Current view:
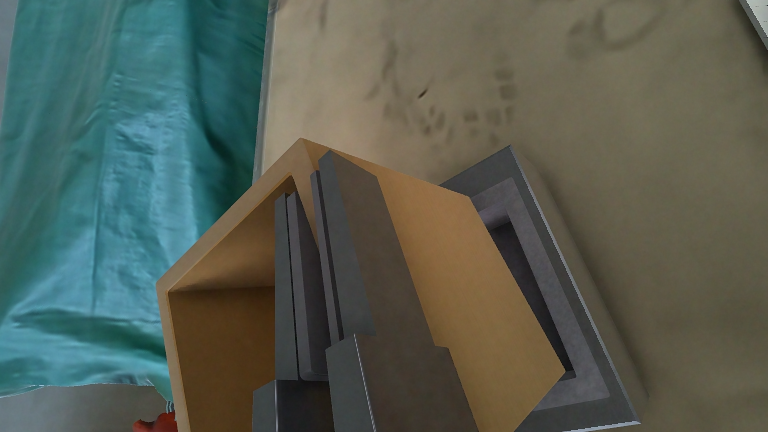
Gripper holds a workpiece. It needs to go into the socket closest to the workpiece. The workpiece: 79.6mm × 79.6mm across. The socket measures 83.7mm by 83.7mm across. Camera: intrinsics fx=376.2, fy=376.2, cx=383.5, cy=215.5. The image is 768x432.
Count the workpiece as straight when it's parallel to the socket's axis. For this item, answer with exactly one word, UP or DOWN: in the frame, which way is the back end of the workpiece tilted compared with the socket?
DOWN

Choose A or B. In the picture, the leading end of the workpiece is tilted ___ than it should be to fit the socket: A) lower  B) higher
B

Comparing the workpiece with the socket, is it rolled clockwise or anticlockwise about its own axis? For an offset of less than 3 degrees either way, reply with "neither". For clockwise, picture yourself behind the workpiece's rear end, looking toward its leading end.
anticlockwise

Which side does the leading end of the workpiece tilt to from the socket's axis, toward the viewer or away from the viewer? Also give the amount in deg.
1 degree away

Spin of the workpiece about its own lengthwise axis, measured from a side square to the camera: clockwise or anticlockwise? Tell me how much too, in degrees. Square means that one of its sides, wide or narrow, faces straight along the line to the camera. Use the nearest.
12 degrees anticlockwise
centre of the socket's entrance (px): (457, 308)
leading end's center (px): (437, 314)
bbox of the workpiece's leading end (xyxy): [349, 195, 566, 428]
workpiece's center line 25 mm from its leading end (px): (408, 320)
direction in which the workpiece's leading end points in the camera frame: [0.59, 0.10, 0.80]
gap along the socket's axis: 2.20 cm
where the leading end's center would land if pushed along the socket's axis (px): (459, 313)
